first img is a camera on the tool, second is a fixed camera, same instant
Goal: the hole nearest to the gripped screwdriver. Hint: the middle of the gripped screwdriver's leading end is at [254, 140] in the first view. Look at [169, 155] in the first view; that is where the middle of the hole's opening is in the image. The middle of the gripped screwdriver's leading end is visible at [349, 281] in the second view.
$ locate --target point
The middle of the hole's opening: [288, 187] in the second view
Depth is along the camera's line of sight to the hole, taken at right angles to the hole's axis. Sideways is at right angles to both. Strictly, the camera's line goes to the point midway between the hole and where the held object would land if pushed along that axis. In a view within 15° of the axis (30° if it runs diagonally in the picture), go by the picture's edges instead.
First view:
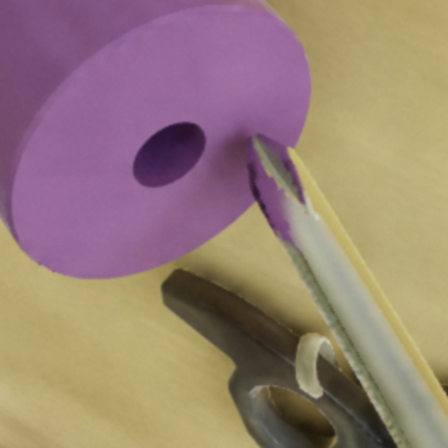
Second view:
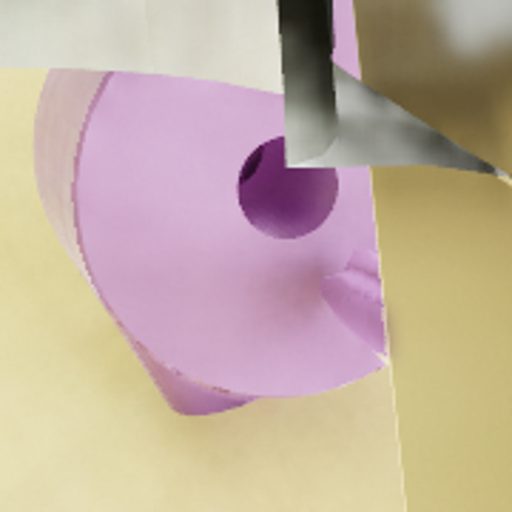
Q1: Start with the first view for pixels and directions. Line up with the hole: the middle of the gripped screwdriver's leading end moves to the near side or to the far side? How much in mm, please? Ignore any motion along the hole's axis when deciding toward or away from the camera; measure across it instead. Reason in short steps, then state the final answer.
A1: The first view: leading end at [254, 140], hole at [169, 155]
The second view: leading end at [349, 281], hole at [288, 187]
Let g be the gap along the axis, d the offset away from the first view's camera, and s the offset to the right in the first view
s ≈ 7.5 mm
In the first view it looks 4.1 mm out along the axis: 0.8 g + 0.6 d - 0.02 s = 4.1
In the second view it looks 3.9 mm across the axis (down is positive): 1.0 d - 0.04 s = 3.9
Solving: g = 2.2 mm, d = 4.2 mm
Answer: near side, 4.2 mm

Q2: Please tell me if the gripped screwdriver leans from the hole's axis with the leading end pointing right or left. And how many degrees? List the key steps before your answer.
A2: Leading end at [254, 140]
30 mm back along its center line: [394, 375]
If it were straight, that would be at [432, 351]
The difference has a component of 44.2 px left
At about 11.1 px/mm, that's 44.2 / 11.1 = 4.0 mm
Its back end leans asin(4.0 / 30) = 8° that way, so its leading end points right
Answer: right, 8°
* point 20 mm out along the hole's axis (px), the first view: [279, 294]
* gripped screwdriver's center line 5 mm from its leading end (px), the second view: [360, 289]
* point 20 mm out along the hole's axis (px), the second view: [357, 229]
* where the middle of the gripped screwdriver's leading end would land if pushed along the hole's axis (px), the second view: [342, 276]
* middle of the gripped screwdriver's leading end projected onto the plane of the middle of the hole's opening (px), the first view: [243, 127]

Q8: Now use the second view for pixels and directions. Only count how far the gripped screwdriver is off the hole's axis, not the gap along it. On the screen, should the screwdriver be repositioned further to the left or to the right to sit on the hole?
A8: It should be repositioned further to the left.

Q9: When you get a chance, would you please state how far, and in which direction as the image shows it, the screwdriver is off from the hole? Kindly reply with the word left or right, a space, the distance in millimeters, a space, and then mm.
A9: right 4.5 mm

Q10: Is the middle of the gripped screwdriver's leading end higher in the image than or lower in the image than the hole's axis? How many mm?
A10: lower, 7.4 mm

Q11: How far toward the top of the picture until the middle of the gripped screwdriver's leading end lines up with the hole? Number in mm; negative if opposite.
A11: 7.4
